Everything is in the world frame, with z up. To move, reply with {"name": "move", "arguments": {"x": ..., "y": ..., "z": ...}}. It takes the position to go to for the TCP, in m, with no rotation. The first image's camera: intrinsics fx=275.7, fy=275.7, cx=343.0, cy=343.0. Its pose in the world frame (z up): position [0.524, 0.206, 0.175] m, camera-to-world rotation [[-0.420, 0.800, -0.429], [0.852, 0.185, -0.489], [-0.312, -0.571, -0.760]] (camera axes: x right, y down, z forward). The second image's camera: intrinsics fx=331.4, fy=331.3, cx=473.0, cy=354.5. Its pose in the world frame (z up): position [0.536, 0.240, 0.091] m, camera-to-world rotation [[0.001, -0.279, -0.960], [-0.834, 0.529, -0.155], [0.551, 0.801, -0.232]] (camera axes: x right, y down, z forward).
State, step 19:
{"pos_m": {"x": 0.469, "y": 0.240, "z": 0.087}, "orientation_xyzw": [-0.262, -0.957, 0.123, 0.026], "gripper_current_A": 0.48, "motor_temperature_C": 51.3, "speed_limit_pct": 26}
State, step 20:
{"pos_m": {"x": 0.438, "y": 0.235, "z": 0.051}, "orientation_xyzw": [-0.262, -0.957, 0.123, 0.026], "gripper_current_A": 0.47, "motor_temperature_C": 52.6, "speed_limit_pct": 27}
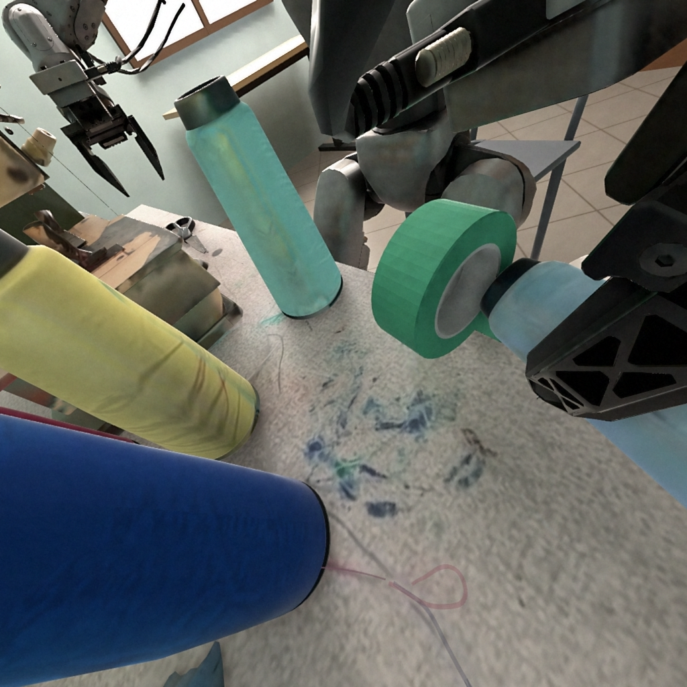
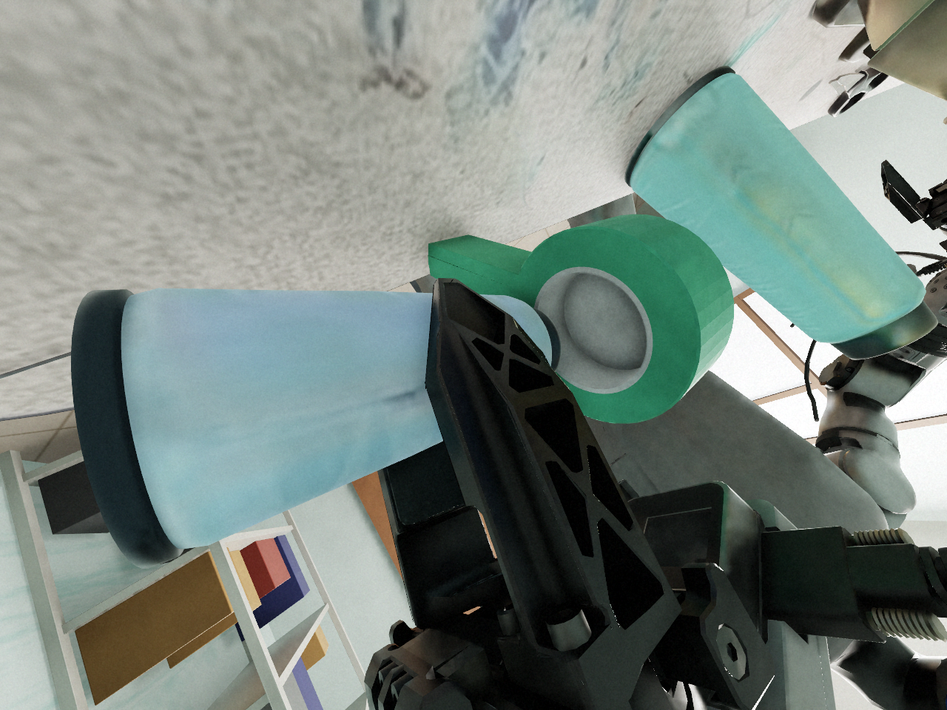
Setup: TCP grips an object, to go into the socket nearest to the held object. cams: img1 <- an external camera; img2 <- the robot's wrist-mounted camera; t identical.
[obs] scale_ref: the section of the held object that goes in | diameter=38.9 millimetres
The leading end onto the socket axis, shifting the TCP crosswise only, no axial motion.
{"name": "move", "arguments": {"x": 0.456, "y": 0.227, "z": 0.060}}
